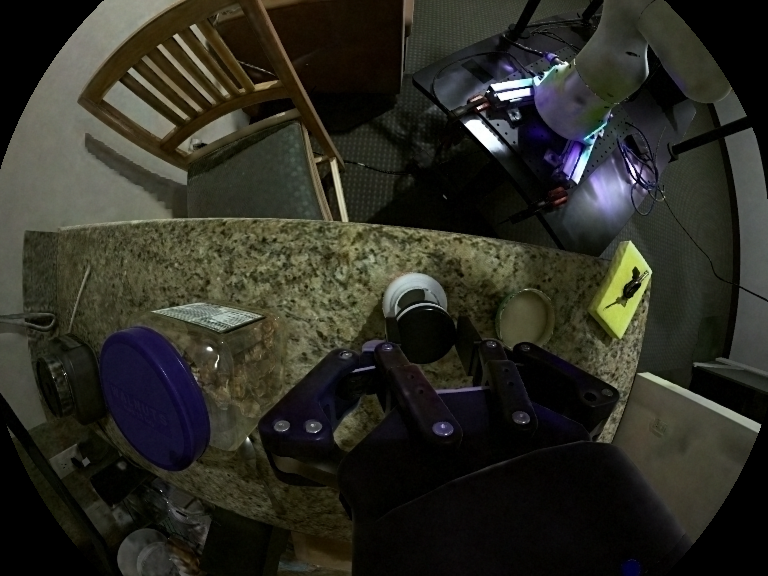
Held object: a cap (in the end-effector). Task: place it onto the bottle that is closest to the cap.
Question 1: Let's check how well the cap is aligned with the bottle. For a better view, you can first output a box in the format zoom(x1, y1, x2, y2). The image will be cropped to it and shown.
zoom(360, 230, 510, 380)
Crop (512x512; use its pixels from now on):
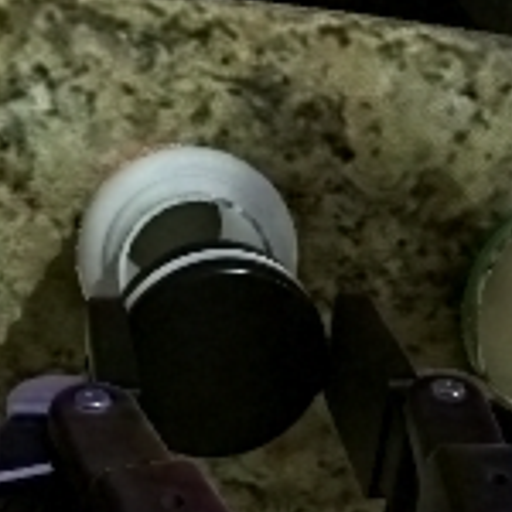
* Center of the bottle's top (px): (197, 273)
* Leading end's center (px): (209, 336)
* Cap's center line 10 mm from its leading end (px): (219, 359)
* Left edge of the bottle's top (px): (117, 273)
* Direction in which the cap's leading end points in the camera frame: [-0.06, -0.29, 0.96]
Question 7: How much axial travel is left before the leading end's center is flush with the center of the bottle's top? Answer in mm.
Unclear when looking along the axis: about 4 to 24 mm. A side view would help.
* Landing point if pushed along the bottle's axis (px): (206, 327)
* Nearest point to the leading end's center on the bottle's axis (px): (200, 279)
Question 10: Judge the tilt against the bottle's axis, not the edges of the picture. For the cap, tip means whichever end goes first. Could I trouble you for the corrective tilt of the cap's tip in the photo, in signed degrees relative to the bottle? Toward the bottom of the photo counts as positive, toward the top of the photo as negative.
+13.2°
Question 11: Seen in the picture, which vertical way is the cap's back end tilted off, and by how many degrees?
Down, 13.2°
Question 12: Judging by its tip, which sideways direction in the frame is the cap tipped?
Left
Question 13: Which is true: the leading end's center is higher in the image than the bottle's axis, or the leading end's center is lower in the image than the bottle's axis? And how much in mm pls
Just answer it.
Lower, 11.2 mm
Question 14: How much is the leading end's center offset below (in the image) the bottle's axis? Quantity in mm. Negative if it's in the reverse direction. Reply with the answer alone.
11.2
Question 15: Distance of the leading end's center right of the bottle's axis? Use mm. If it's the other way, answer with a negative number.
2.0
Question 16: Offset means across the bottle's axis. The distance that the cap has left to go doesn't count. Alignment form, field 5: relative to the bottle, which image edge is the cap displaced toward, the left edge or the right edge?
Right edge
